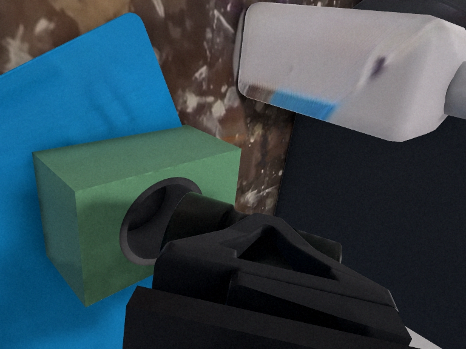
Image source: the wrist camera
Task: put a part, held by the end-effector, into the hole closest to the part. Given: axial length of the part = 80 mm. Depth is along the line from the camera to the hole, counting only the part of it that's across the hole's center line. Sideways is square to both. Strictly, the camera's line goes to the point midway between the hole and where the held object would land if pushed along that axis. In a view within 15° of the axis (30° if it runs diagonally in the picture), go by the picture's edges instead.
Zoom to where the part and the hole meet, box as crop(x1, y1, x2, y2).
crop(80, 109, 320, 349)
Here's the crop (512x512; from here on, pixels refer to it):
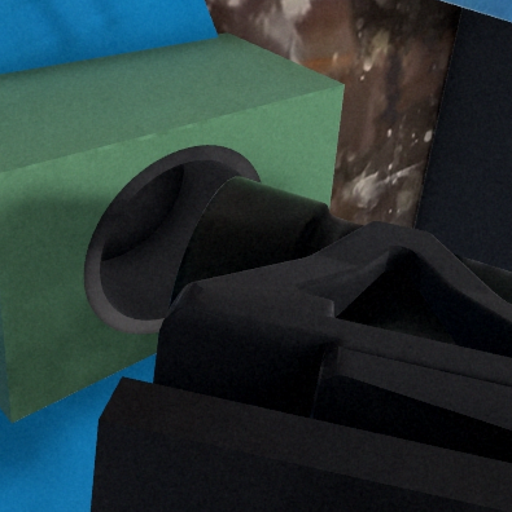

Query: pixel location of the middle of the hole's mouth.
[182, 241]

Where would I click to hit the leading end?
[209, 259]

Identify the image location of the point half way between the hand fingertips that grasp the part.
[386, 312]

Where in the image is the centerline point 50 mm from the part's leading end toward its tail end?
[406, 327]

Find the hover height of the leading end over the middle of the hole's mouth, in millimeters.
14.2 mm

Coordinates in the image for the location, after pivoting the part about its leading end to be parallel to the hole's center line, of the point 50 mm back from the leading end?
[358, 372]

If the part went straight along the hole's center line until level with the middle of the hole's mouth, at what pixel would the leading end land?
[175, 234]

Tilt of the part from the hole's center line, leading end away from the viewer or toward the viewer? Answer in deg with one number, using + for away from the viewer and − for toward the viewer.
-24

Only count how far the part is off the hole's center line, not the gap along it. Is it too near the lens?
Yes

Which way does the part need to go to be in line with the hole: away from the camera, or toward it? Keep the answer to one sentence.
It needs to go away from the camera.

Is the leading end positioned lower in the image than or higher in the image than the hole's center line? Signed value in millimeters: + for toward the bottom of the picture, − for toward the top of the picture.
-0.4

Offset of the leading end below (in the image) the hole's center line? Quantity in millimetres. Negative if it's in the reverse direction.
-0.4
